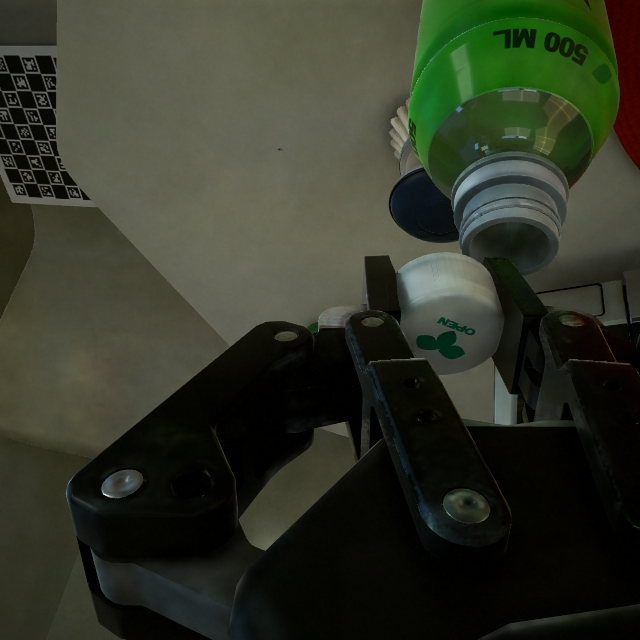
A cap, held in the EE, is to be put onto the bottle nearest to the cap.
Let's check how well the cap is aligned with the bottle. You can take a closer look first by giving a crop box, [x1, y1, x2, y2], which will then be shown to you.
[260, 110, 640, 490]
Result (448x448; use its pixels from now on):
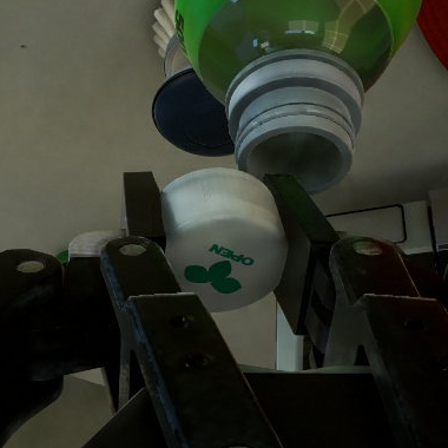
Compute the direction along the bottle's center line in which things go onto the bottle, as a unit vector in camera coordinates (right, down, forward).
[0.17, -0.82, 0.55]
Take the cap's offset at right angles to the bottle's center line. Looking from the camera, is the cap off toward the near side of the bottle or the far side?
Far side
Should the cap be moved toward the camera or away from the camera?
toward the camera
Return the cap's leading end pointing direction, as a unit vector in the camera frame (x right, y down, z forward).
[0.01, -0.67, 0.74]
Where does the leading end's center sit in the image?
(210, 217)
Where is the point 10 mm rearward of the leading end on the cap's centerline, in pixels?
(216, 246)
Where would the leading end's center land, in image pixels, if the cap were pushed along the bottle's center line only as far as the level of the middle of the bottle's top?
(213, 175)
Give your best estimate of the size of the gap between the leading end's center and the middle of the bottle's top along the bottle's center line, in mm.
12.7
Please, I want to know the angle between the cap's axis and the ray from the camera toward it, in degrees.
41
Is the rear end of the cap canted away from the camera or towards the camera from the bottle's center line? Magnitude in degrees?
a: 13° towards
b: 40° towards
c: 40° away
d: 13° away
a
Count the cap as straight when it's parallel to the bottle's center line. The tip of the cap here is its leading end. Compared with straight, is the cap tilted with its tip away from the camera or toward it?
It's tilted with its tip away from the camera.
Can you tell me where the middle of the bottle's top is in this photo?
(293, 164)
